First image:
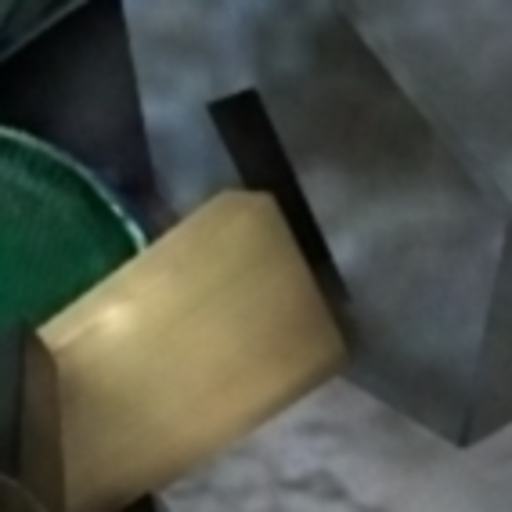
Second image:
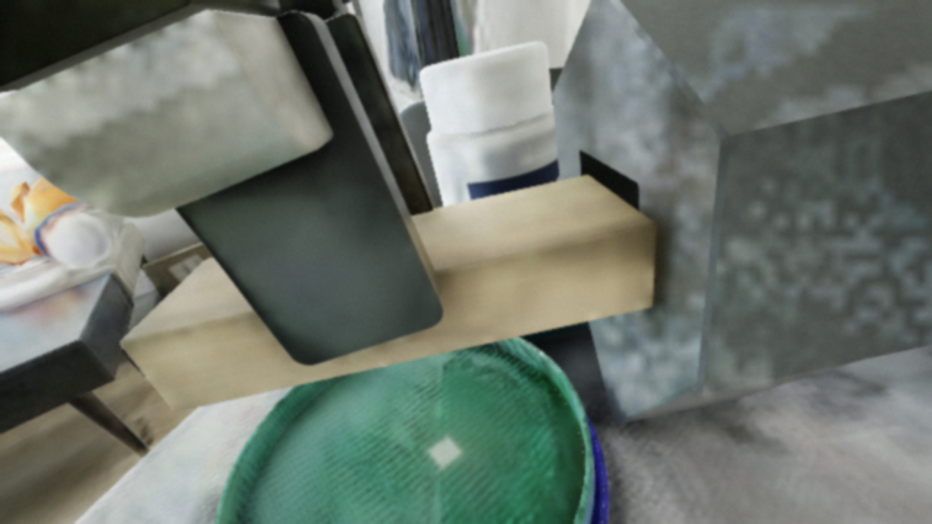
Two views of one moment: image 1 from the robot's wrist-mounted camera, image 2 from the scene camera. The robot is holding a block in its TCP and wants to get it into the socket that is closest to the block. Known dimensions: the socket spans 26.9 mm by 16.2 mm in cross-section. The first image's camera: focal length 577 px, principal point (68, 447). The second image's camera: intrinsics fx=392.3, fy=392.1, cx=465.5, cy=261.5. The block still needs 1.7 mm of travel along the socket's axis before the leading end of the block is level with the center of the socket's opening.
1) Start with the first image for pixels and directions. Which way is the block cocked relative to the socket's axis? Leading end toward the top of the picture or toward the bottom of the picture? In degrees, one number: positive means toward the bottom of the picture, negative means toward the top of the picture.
-1
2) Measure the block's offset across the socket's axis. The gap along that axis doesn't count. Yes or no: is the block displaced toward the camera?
No
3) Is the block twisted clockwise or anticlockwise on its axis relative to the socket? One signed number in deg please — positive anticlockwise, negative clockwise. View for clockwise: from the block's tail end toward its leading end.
-1
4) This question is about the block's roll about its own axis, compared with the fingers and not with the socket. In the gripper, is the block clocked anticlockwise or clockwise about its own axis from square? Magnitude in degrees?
Anticlockwise, 3°
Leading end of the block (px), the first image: (291, 274)
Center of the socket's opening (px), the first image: (277, 202)
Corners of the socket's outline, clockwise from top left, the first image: (204, 104), (255, 86), (354, 305), (293, 283)
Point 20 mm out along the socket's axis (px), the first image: (140, 299)
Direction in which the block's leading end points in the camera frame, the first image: [0.81, -0.56, -0.17]
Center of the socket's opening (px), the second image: (605, 204)
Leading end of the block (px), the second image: (618, 233)
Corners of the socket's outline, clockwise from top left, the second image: (579, 149), (638, 183), (638, 273), (584, 218)
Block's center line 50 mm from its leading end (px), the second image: (338, 295)
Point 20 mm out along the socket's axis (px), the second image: (504, 227)
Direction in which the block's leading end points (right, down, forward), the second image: [0.98, -0.22, 0.00]
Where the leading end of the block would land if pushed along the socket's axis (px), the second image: (627, 231)
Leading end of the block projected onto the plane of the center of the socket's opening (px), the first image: (302, 266)
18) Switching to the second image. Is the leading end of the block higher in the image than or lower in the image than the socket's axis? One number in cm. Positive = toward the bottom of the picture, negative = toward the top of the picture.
0.56
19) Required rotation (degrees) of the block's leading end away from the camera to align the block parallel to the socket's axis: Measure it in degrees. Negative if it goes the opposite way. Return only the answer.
-1
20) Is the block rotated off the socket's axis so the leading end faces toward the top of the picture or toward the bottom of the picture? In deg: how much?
0°
